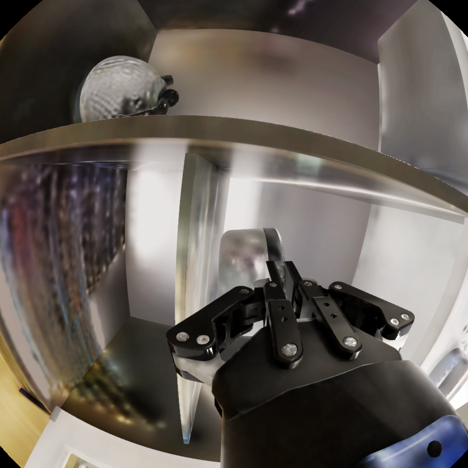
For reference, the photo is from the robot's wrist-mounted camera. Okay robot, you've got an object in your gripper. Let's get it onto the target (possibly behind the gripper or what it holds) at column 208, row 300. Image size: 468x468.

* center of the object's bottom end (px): x=222, y=282
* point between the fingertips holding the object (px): x=277, y=272
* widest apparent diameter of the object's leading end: 94 px
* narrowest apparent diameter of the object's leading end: 7 px
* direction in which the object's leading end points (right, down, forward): [-1.00, 0.01, 0.01]
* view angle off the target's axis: 84 deg
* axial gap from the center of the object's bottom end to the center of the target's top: 13 mm
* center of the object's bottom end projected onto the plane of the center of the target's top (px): x=210, y=280
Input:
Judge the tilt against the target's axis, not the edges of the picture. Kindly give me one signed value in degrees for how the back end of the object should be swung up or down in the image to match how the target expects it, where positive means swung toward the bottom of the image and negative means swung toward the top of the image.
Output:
+8°
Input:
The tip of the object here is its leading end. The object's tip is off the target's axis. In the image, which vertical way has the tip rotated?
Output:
Down
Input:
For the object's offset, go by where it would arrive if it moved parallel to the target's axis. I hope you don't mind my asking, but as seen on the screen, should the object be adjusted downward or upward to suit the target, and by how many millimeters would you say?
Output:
Downward, 23 mm
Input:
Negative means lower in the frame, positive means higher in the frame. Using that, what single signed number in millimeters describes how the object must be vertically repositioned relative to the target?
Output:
-23 mm
